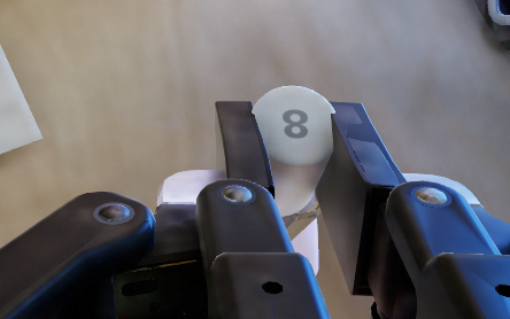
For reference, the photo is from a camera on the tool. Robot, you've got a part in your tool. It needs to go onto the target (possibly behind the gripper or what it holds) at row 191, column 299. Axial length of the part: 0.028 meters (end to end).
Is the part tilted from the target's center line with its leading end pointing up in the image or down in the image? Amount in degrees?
down, 3 degrees
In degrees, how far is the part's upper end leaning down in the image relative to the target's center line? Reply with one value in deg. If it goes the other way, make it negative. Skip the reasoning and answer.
-3
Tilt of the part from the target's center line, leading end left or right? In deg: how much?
right, 7 degrees
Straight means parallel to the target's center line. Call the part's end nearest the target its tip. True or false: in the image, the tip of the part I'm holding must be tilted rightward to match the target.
False
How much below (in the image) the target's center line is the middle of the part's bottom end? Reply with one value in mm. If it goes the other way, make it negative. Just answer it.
-0.6
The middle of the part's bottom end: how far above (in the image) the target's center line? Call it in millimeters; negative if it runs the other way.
0.6
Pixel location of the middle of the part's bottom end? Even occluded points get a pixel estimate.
[274, 178]
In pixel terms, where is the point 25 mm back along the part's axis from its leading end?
[293, 129]
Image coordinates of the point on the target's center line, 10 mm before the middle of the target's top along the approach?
[313, 177]
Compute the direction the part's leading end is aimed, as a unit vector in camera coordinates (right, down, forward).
[-0.01, 0.45, 0.89]
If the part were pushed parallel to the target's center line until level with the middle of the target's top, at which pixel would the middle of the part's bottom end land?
[267, 187]
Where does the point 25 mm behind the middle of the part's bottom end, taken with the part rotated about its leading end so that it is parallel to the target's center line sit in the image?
[309, 136]
